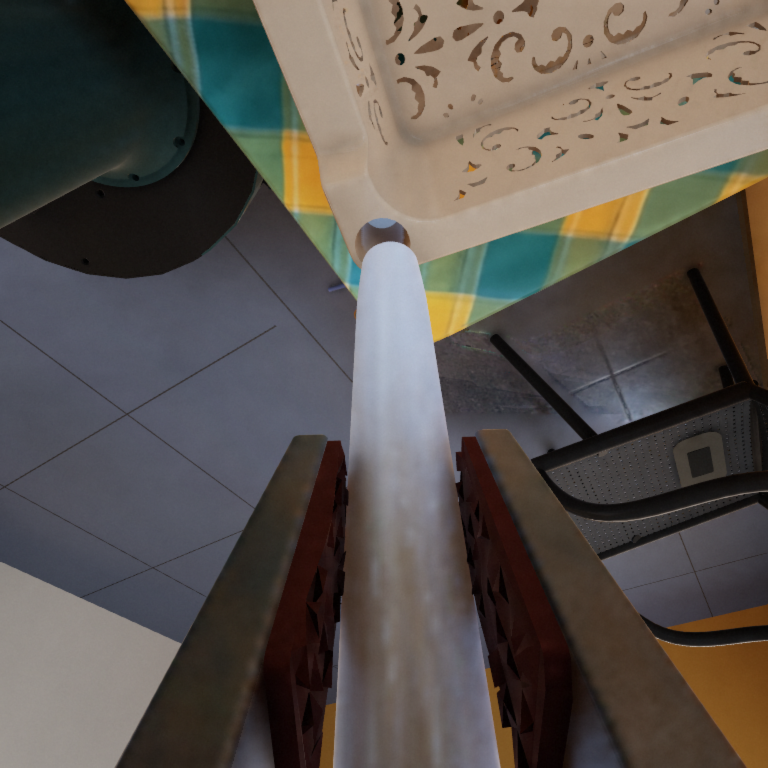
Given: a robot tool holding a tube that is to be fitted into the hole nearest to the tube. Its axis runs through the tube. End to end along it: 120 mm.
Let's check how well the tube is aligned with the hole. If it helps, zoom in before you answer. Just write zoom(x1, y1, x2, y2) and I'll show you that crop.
zoom(190, 180, 480, 470)
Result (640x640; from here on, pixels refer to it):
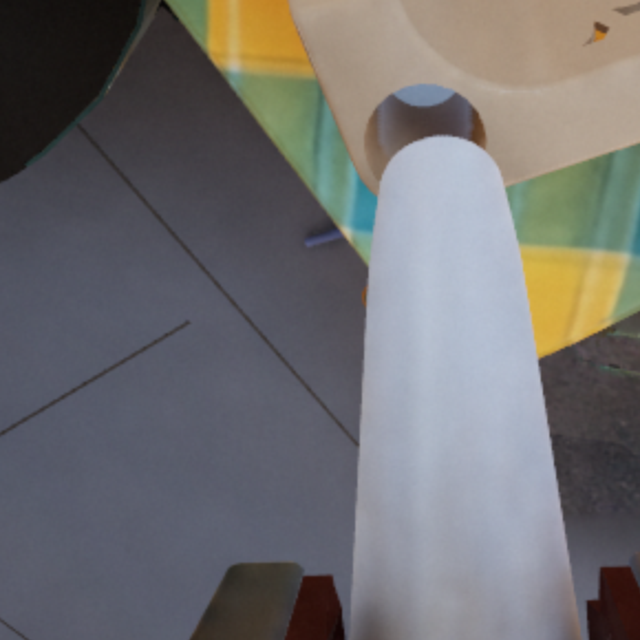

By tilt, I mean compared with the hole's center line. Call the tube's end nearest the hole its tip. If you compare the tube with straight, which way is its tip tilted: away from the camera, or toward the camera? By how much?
Toward the camera, 4 degrees

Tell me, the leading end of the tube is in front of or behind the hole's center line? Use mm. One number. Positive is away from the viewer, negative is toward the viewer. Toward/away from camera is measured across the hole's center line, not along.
-0.2
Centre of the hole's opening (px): (425, 144)
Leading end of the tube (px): (441, 191)
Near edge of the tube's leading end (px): (440, 133)
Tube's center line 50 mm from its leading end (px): (456, 485)
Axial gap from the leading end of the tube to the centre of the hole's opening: 14.6 mm
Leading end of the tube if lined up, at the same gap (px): (425, 193)
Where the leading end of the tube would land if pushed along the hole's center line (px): (439, 143)
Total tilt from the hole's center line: 4°
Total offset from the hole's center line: 1.9 mm
